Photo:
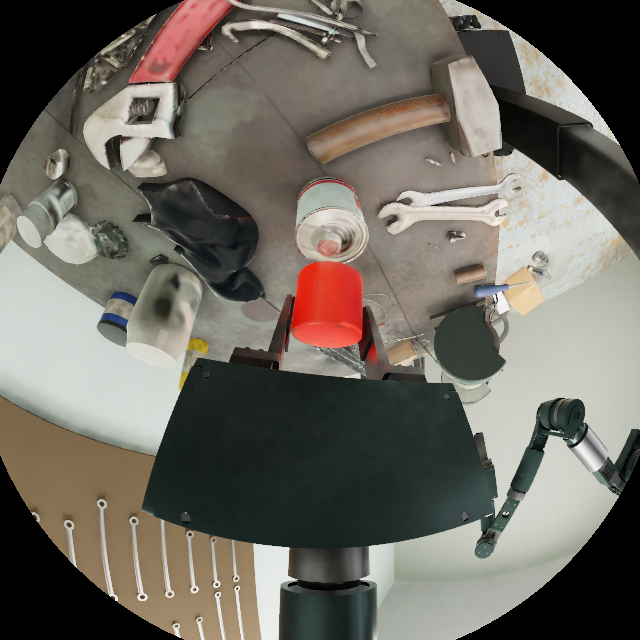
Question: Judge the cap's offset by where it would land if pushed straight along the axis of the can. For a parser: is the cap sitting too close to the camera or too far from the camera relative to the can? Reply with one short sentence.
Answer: It is too far from the camera.
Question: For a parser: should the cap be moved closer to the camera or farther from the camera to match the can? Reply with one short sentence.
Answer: It should be moved closer to the camera.
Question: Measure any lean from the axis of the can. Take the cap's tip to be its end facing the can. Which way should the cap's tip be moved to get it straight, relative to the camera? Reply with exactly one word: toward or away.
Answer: away
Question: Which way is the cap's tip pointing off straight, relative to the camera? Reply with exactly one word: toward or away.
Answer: toward
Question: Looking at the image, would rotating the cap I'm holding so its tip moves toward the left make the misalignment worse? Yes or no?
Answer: No
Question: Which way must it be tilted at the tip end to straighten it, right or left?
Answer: left
